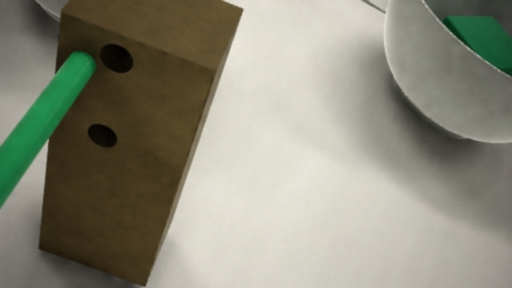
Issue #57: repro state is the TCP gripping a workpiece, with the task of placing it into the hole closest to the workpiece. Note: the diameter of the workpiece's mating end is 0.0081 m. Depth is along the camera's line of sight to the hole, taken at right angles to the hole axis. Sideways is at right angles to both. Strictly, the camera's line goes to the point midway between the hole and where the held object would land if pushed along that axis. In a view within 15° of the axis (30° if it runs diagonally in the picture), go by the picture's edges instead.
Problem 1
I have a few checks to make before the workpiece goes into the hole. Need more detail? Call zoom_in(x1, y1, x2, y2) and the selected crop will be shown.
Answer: zoom_in(10, 0, 150, 140)
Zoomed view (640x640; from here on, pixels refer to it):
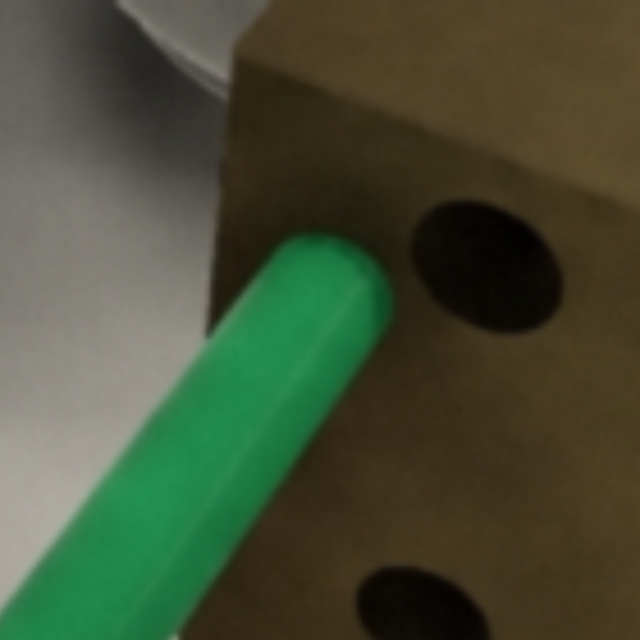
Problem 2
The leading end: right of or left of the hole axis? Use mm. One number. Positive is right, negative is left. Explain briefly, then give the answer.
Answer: Leading end at [330, 291], hole at [487, 268]
Gap along the axis ≈ 3.4 mm
Pushed straight in, it lands at [352, 261]
Its miss has a component of 114.4 px left
Scale that way ≈ 16.59 px/mm
Offset = 114.4 / 16.59 = 6.9 mm
Final answer: -6.9
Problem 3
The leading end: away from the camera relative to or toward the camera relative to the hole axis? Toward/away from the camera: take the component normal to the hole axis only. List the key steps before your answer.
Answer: Leading end at [330, 291], hole at [487, 268]
Gap along the axis ≈ 3.4 mm
Pushed straight in, it lands at [352, 261]
Its miss has a component of 70.4 px away from the camera
Scale that way ≈ 11.85 px/mm
Offset = 70.4 / 11.85 = 5.9 mm
Final answer: Away
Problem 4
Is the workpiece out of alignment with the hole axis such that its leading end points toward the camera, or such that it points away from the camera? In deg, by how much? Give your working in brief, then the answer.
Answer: Leading end at [330, 291]
30 mm back along its center line: [133, 569]
If it were straight, that would be at [105, 598]
The difference has a component of 36.4 px toward the camera
At about 11.96 px/mm, that's 36.4 / 11.96 = 3.0 mm
Its rear end leans asin(3.0 / 30) = 6° that way, so its leading end points away from the camera
Final answer: Away, 6°
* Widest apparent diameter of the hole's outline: 165 px
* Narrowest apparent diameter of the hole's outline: 117 px
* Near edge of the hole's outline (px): [522, 218]
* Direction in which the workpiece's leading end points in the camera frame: [0.13, -0.60, 0.79]
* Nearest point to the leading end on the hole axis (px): [466, 298]
